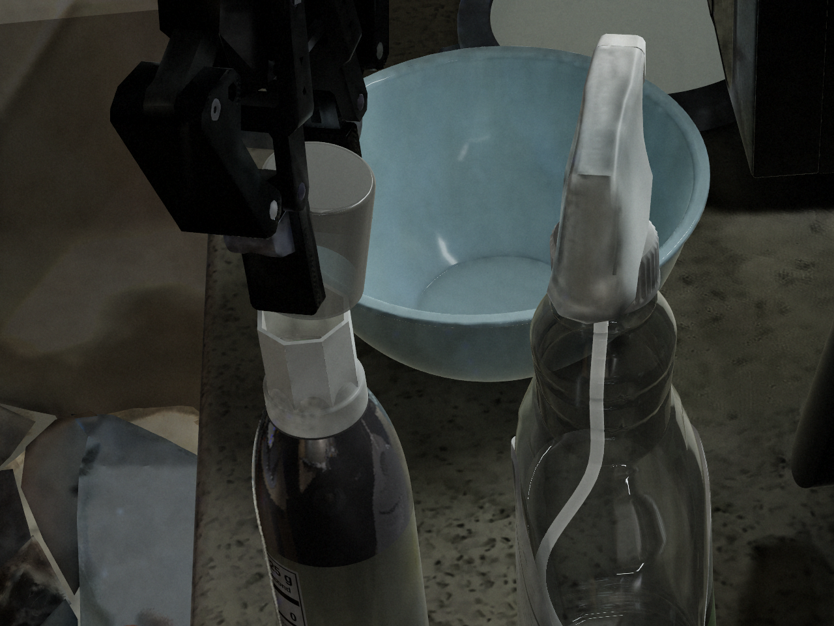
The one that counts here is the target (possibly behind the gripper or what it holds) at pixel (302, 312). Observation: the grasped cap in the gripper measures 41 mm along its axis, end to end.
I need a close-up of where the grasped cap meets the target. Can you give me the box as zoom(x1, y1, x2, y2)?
zoom(160, 120, 460, 420)
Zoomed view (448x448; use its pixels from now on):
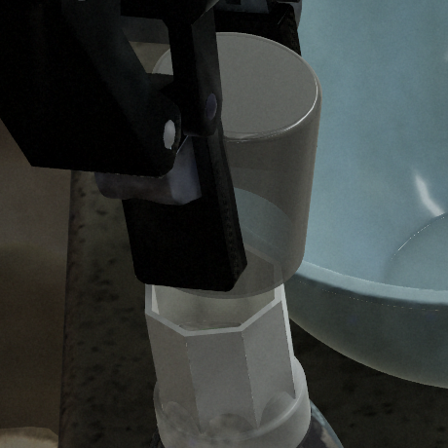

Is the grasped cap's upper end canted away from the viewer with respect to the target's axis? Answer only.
No

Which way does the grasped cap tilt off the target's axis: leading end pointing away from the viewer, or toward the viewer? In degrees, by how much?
2° away

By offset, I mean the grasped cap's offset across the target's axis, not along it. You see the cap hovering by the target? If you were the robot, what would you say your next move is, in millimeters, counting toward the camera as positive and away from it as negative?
+1.0 mm

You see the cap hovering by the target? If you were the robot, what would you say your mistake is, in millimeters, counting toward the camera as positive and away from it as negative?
-1.0 mm

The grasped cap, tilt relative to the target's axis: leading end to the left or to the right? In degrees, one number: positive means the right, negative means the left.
-12

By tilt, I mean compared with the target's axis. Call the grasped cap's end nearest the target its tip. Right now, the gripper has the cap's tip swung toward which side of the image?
Left

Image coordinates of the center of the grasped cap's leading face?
(217, 239)

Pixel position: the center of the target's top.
(212, 287)

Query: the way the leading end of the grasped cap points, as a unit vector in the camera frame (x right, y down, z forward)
[-0.13, 0.74, 0.66]

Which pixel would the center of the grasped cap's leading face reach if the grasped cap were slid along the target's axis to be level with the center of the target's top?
(224, 282)

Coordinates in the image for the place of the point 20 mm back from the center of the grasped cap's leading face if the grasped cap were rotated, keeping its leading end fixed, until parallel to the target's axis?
(205, 163)
